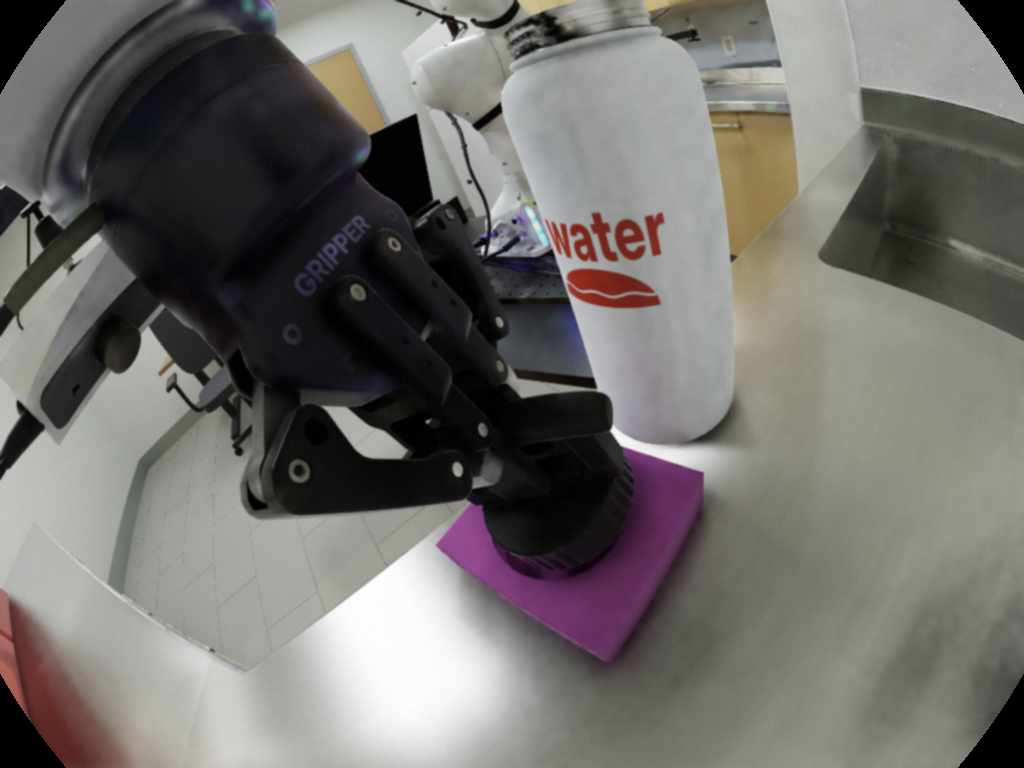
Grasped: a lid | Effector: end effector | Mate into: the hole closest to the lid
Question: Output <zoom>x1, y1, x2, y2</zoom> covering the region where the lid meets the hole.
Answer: <zoom>470, 370, 750, 650</zoom>
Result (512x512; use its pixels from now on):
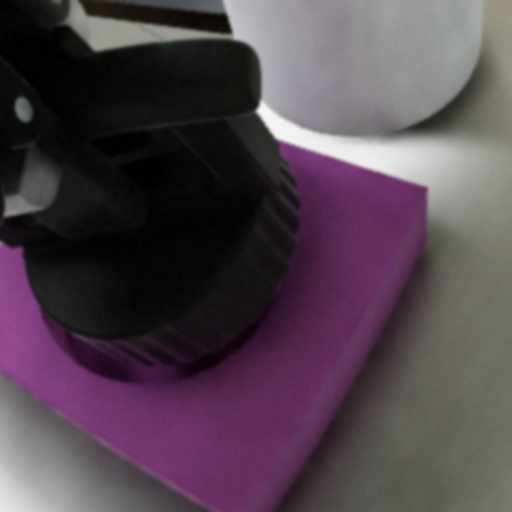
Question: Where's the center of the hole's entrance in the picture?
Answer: [158, 263]
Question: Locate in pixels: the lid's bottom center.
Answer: [178, 240]
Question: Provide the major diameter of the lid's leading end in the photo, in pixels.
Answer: 267
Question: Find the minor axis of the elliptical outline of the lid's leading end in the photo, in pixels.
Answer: 201
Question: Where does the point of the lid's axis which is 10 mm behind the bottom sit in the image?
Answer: [158, 224]
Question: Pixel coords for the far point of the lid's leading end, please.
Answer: [136, 158]
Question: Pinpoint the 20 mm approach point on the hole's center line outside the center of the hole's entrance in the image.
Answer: [136, 225]
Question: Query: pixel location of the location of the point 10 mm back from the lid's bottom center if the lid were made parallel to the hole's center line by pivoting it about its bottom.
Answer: [168, 220]
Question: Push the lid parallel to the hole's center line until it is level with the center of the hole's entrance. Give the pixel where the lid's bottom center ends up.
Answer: [187, 259]
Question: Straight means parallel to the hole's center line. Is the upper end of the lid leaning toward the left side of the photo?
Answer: Yes
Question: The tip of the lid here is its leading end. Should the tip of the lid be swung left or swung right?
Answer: It should be swung left.
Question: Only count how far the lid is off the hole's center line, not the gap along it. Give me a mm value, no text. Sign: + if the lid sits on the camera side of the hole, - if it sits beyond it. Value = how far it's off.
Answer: 3
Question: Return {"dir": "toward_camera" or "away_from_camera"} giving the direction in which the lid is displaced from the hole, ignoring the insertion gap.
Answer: {"dir": "toward_camera"}
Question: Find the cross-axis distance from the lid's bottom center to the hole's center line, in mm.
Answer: 8
